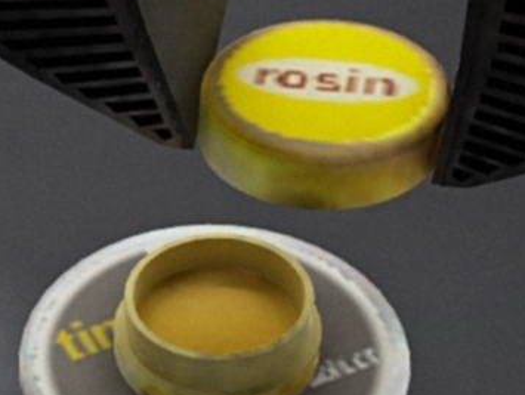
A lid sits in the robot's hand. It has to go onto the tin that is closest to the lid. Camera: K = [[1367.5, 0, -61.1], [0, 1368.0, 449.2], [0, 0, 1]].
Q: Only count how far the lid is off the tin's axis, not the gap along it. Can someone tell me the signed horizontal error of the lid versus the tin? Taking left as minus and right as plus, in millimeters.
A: +11.3 mm

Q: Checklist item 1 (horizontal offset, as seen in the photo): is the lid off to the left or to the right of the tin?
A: Right

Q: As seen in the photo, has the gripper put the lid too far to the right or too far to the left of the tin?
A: It has put it too far to the right.
